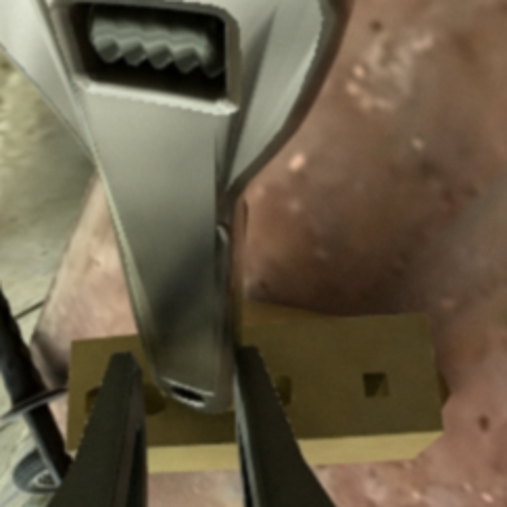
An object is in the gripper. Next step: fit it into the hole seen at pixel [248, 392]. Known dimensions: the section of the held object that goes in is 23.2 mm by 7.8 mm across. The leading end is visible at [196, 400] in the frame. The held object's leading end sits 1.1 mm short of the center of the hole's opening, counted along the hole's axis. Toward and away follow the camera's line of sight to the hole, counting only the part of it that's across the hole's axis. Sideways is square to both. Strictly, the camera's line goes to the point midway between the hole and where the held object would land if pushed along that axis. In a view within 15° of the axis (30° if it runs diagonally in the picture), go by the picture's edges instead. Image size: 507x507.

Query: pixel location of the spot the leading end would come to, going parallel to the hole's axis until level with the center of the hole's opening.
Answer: [196, 401]
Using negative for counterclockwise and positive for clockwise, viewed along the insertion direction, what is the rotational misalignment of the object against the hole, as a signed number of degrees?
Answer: +21.2°
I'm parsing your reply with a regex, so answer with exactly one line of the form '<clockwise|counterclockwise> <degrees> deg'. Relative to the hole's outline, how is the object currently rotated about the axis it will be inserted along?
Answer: clockwise 21.2 deg
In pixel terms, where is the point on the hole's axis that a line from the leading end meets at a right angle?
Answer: [248, 391]
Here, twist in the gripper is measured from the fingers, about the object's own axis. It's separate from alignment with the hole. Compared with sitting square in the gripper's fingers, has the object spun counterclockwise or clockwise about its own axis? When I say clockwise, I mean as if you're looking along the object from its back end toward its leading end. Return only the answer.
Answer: Clockwise
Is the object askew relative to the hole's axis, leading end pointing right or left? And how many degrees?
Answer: 7.9 degrees left
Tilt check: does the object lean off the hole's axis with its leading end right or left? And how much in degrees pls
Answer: 7.9 degrees left
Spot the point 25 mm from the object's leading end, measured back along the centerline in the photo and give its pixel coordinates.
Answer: [193, 369]
